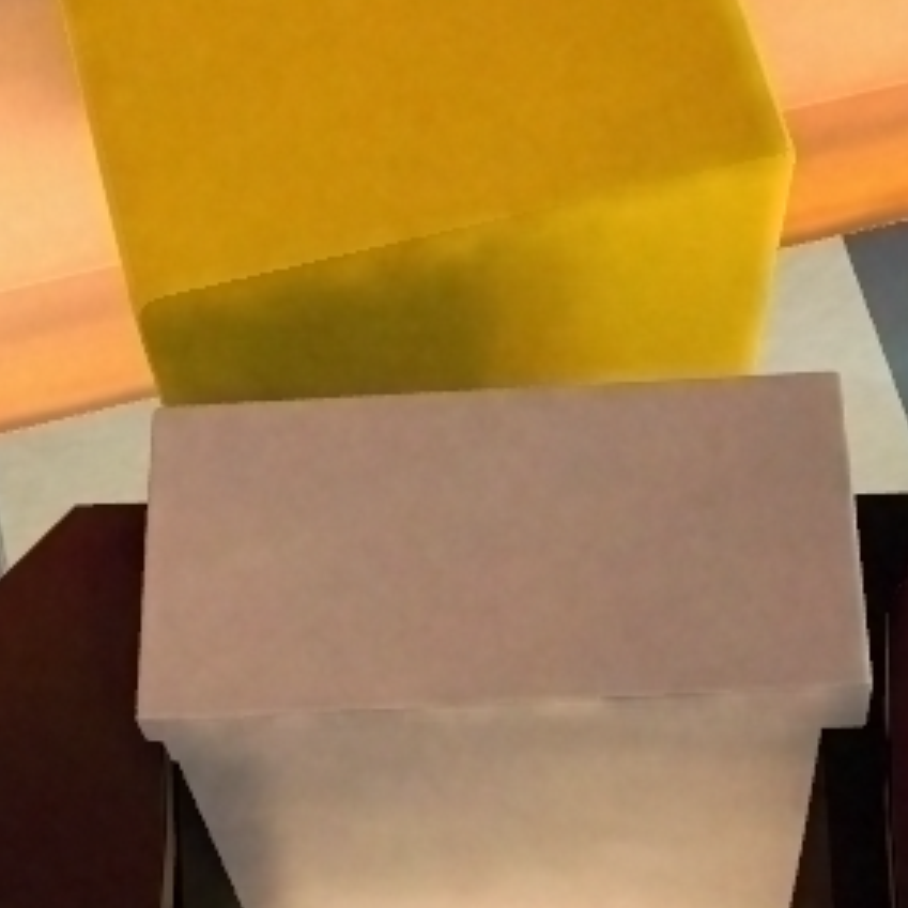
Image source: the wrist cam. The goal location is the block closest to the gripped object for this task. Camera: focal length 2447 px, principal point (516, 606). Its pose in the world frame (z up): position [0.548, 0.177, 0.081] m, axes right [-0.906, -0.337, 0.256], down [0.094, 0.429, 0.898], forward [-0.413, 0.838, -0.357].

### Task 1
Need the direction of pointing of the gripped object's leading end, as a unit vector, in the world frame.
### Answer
[-0.25, 0.01, -0.97]
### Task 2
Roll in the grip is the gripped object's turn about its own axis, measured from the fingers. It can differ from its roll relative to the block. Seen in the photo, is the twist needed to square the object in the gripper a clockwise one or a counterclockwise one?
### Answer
It's a clockwise twist.
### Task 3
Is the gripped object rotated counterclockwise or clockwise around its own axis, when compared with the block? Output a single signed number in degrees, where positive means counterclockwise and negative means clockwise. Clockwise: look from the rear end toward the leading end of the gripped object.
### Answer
+3
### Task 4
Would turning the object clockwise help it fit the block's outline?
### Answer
Yes.
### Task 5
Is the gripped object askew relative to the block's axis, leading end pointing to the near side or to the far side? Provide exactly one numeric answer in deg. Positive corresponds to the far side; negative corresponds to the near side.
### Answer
+7
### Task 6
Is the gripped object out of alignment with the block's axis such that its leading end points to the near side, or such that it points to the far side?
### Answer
far side
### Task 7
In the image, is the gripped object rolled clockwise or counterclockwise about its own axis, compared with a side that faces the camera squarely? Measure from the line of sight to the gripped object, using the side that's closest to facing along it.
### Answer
counterclockwise
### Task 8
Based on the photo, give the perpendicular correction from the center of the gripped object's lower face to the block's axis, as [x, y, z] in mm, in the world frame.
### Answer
[-0.3, -0.2, 0.0]
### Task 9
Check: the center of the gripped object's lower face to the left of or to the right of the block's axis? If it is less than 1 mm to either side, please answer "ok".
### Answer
ok
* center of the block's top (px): (478, 389)
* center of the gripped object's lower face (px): (517, 551)
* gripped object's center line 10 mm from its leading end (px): (522, 747)
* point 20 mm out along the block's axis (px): (589, 774)
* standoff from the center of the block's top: 8.6 mm
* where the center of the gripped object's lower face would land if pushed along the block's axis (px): (471, 392)
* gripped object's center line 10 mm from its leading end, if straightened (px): (574, 747)
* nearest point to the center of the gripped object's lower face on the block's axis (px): (524, 548)
